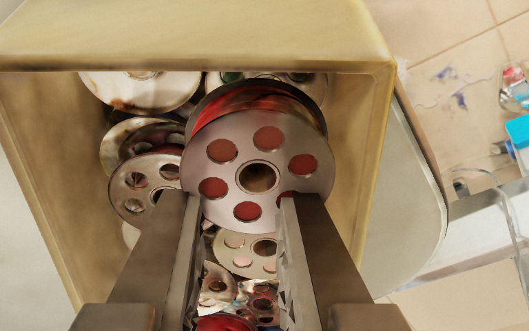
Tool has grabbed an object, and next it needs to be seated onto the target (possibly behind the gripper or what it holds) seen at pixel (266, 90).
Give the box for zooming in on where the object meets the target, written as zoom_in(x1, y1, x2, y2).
zoom_in(120, 0, 400, 280)
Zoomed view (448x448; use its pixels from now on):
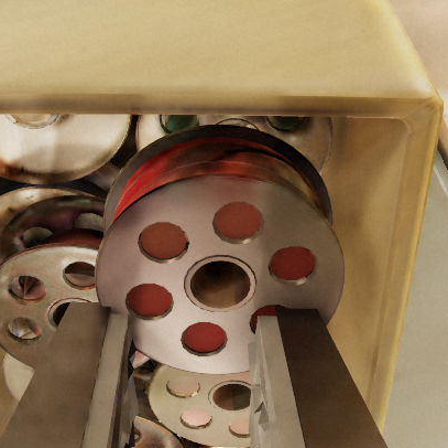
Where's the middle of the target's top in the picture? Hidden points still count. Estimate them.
(234, 144)
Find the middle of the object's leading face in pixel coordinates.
(218, 225)
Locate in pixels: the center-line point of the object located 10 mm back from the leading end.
(220, 278)
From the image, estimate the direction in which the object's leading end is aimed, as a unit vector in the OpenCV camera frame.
[-0.03, -0.60, 0.80]
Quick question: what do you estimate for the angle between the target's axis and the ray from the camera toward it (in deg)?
34
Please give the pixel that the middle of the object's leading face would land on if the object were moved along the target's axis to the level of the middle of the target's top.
(219, 139)
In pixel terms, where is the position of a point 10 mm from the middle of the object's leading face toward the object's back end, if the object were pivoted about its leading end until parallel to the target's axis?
(217, 285)
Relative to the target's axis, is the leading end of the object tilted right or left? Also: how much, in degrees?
1 degree left
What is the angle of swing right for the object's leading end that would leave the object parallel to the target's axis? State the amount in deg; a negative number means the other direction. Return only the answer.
1
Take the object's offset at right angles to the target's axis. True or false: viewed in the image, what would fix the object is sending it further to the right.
True
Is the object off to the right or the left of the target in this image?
The left
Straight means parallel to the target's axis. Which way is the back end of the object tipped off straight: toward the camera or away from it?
The back end is tipped toward the camera.
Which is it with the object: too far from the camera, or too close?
Too close to the camera, 0.7 mm.
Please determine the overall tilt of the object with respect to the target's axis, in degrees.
6
